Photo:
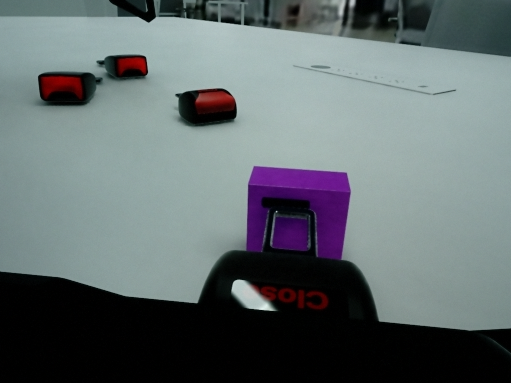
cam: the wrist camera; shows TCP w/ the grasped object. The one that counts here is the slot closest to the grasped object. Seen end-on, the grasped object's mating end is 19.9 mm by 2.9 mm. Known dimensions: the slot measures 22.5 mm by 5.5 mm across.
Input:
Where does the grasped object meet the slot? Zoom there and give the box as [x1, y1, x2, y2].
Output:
[150, 120, 370, 340]
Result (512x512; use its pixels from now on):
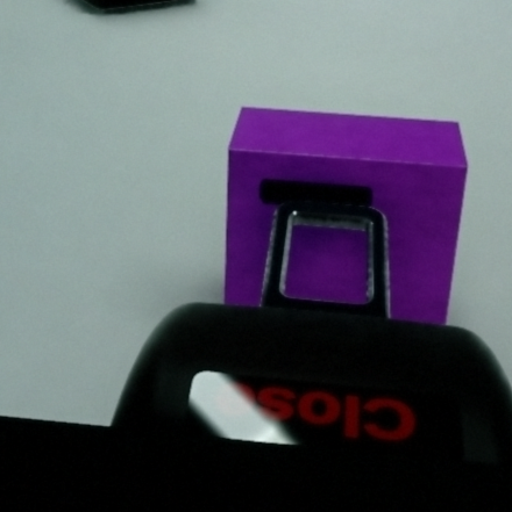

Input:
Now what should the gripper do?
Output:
Swing the grasped object's back end 6 degrees toward the camera, pivoting on its leading end. Shift the grasped object 3.1 mm left and 6.8 mm away from the camera. Then push it straight in.

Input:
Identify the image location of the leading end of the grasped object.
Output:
(331, 208)

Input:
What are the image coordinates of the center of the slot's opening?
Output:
(315, 195)

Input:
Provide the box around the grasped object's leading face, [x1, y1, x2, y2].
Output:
[281, 197, 381, 218]

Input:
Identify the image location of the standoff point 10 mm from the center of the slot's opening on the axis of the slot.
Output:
(313, 218)

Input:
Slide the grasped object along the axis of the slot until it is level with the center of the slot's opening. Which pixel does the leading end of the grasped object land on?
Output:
(334, 165)

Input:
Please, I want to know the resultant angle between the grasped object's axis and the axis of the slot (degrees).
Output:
6 degrees
